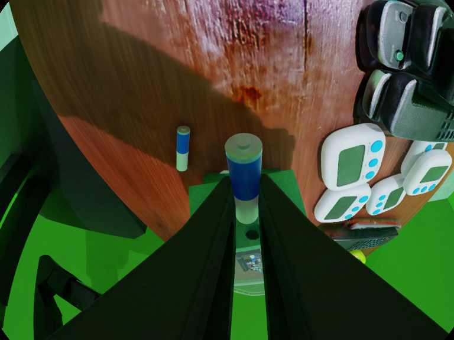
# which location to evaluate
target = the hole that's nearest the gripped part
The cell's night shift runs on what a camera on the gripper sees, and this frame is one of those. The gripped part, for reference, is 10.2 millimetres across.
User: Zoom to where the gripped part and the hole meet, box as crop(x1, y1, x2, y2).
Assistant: crop(180, 150, 300, 270)
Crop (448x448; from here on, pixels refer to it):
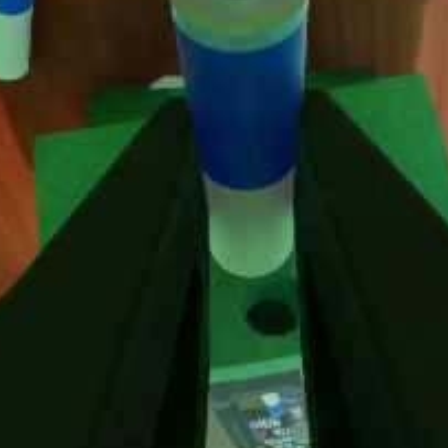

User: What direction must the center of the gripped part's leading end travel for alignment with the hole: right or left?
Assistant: right

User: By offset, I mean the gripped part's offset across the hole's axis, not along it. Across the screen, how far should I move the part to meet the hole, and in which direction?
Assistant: 3.7 mm to the right

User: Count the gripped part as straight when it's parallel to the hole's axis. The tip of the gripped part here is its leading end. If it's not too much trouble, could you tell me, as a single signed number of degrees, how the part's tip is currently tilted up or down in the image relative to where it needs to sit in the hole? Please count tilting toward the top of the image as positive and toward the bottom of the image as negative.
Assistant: -10.3°

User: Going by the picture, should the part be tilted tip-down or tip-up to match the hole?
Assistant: tip-up

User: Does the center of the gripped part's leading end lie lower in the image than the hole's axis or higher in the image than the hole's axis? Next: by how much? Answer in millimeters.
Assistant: higher, 2.7 mm

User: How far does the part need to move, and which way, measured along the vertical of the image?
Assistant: 2.7 mm toward the bottom
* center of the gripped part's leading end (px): (251, 240)
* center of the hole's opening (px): (274, 303)
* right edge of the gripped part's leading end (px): (292, 238)
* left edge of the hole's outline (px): (241, 305)
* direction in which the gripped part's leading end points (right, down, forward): [0.11, 0.62, 0.78]

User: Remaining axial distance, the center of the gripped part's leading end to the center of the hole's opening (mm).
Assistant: Hard to tell when looking along the axis: roughly 24 to 37 mm. A side view would settle it.
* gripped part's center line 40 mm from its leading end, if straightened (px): (248, 98)
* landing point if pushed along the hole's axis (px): (251, 289)
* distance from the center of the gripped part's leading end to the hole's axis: 4.6 mm
